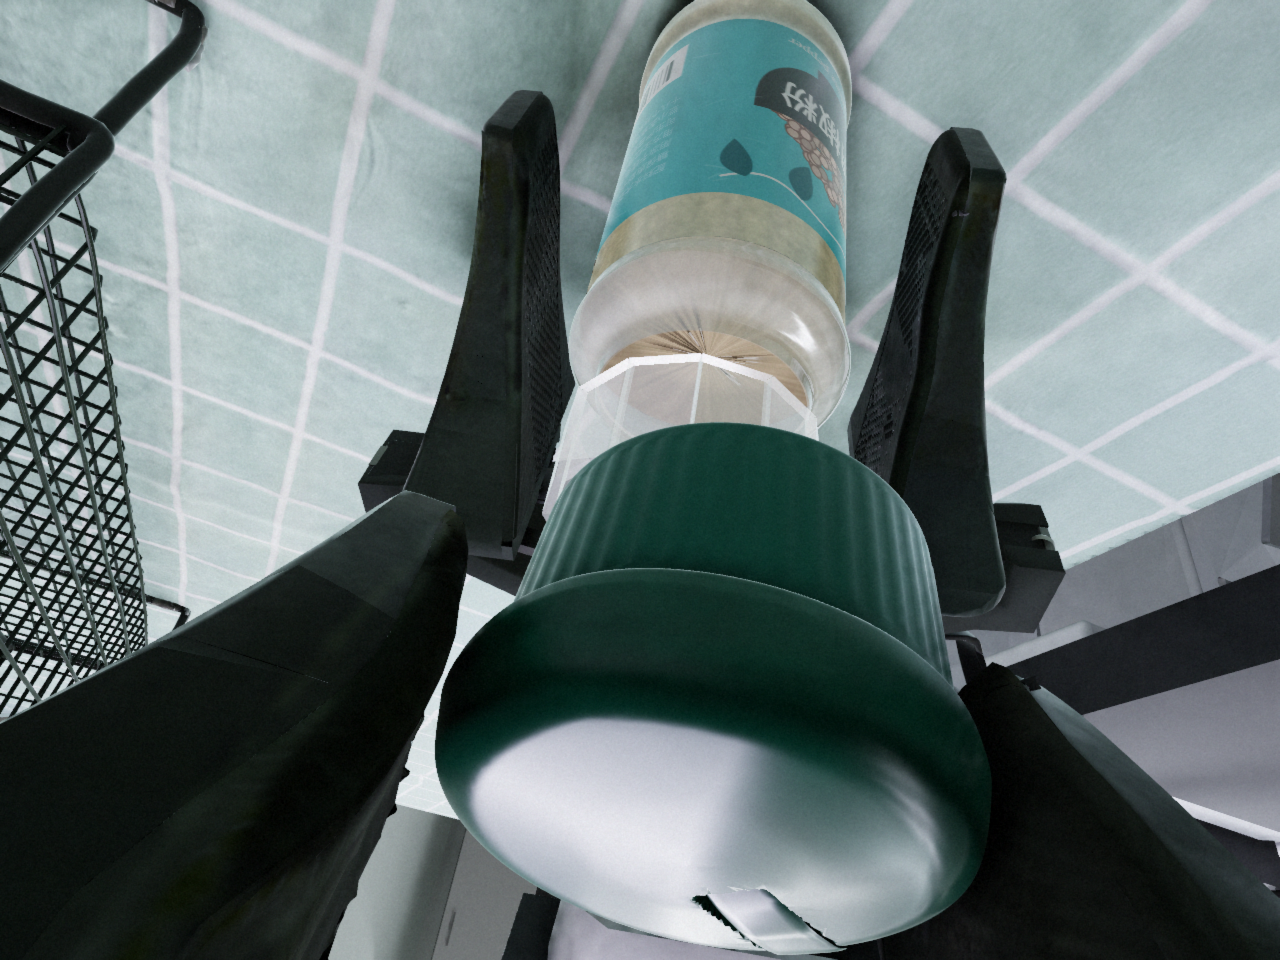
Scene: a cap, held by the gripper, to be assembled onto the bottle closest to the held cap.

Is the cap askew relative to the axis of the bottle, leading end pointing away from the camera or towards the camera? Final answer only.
Away

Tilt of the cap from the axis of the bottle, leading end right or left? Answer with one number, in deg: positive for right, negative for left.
2

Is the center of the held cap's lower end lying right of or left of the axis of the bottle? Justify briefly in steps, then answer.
Leading end at [730, 576], bottle at [677, 533]
Gap along the axis ≈ 12.4 mm
Pushed straight on, it lands at [741, 463]
Its miss has a component of 54.2 px right
Scale that way ≈ 9.55 px/mm
Offset = 54.2 / 9.55 = 5.7 mm
Answer: Right

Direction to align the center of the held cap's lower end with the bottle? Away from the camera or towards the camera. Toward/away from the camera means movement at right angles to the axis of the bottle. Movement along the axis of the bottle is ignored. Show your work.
Leading end at [730, 576], bottle at [677, 533]
Gap along the axis ≈ 12.4 mm
Pushed straight on, it lands at [741, 463]
Its miss has a component of 76.7 px towards the camera
Scale that way ≈ 5.33 px/mm
Offset = 76.7 / 5.33 = 14.4 mm
Answer: Away
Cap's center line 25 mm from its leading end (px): [694, 861]
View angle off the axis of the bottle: 59 degrees
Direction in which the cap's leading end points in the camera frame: [0.18, -0.62, 0.76]
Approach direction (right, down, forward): [0.15, -0.81, 0.57]
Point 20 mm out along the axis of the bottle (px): [651, 705]
